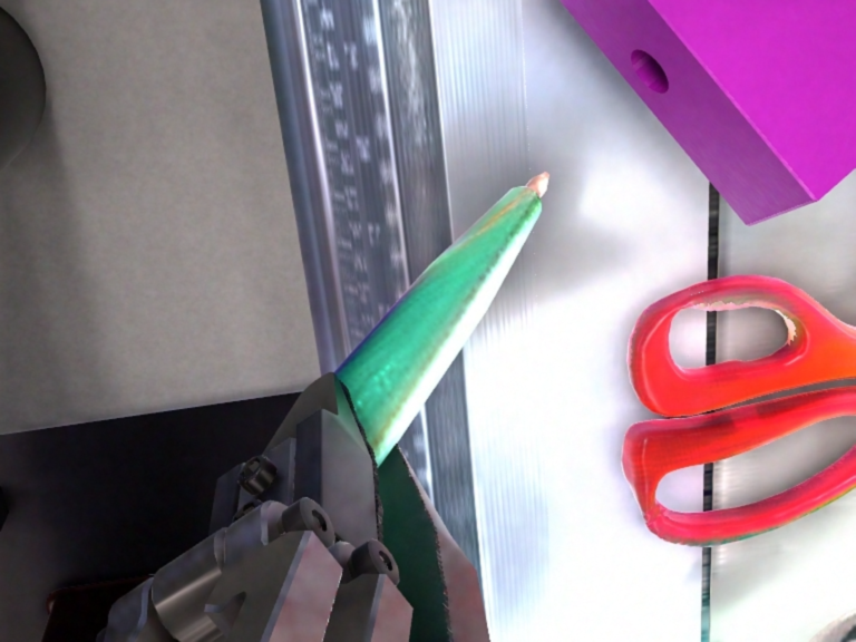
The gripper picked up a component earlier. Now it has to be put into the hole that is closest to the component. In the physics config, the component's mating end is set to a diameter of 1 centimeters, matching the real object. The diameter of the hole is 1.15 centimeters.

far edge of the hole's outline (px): (640, 79)
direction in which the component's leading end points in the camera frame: [0.55, -0.70, 0.46]
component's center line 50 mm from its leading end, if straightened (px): (368, 323)
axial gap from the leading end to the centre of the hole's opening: 32.9 mm
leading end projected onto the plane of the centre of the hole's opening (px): (658, 80)

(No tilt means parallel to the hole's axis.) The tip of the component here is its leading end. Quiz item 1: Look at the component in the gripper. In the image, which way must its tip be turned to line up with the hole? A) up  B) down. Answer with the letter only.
B
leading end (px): (546, 174)
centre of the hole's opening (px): (649, 71)
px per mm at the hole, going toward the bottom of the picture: 4.6

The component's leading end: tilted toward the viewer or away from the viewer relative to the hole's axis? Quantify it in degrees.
away, 21°
